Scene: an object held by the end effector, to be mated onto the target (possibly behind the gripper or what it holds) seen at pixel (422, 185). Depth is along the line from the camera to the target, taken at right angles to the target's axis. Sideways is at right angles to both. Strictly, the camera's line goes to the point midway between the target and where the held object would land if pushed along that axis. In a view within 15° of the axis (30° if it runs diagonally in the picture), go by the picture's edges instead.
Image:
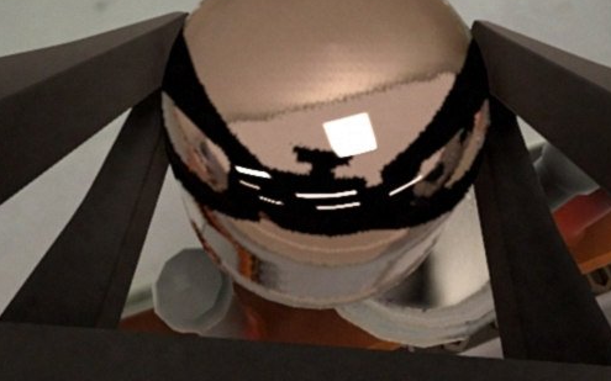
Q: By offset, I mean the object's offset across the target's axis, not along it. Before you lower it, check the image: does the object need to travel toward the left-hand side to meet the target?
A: No
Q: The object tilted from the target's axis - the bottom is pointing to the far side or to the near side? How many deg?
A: Near side, 1°
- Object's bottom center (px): (319, 153)
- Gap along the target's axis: 4 mm
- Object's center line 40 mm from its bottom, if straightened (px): (328, 58)
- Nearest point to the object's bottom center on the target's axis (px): (426, 178)
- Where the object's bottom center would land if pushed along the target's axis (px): (318, 161)
